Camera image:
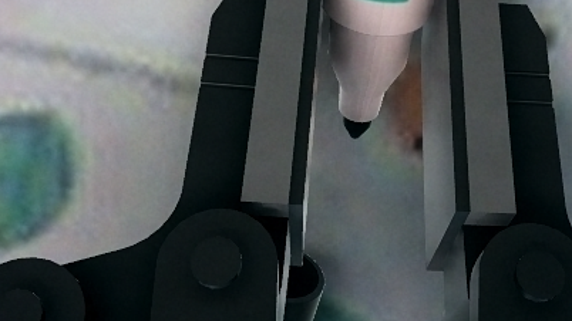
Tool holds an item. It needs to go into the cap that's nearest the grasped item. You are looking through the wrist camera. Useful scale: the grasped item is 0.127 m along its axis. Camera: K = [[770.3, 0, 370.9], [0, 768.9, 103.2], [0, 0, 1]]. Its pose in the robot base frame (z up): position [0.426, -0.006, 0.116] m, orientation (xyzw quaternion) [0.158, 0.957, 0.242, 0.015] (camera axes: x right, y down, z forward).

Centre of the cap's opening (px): (284, 272)
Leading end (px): (354, 135)
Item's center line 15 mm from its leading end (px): (365, 65)
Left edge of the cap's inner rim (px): (249, 261)
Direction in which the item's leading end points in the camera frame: [-0.13, 0.74, 0.66]
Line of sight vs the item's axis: 46 degrees
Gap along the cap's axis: 29.3 mm
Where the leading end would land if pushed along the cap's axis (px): (311, 270)
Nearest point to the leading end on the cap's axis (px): (325, 135)
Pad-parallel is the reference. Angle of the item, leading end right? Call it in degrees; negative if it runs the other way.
-2
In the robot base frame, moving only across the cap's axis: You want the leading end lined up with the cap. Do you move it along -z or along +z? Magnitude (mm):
2.1 mm +z
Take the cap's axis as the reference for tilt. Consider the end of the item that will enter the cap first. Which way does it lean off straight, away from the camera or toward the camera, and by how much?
Away from the camera, 15°
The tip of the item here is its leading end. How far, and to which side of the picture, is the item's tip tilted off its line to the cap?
7° to the right
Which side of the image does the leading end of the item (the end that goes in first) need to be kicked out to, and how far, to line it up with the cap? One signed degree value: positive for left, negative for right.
7°
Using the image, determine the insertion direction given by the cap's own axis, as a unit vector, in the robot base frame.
[0.56, 0.83, 0.00]
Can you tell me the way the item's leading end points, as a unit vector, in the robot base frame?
[0.41, 0.88, -0.24]
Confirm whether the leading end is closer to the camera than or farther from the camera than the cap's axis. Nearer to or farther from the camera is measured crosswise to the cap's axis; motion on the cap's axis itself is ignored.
Farther
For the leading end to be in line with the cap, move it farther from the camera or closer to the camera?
Closer
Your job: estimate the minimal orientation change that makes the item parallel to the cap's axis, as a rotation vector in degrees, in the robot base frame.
[11, -8, -9]
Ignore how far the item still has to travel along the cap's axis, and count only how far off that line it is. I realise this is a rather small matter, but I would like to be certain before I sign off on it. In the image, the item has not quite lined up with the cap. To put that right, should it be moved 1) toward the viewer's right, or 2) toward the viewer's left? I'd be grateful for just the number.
2
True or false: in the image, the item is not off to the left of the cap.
True
